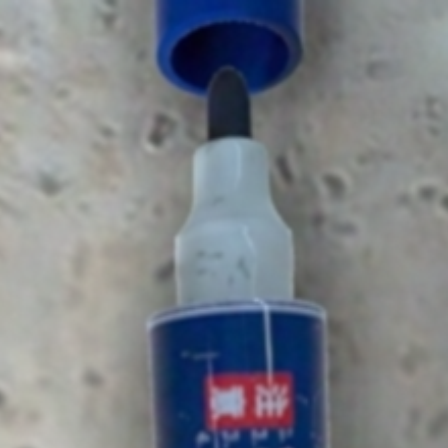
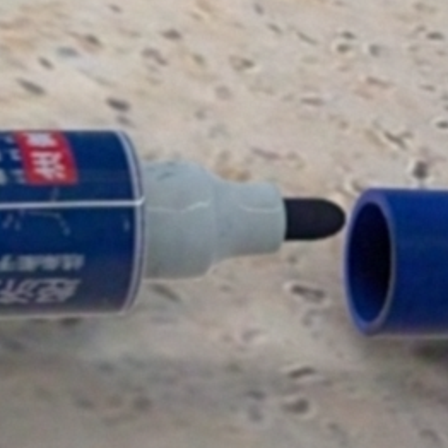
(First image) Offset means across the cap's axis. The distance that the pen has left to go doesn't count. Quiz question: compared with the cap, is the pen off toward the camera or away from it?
Toward it
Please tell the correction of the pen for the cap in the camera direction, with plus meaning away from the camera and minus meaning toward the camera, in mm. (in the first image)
+5.0 mm
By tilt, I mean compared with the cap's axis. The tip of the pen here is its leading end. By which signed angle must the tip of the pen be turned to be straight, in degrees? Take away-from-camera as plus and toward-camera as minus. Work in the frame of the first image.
+3°
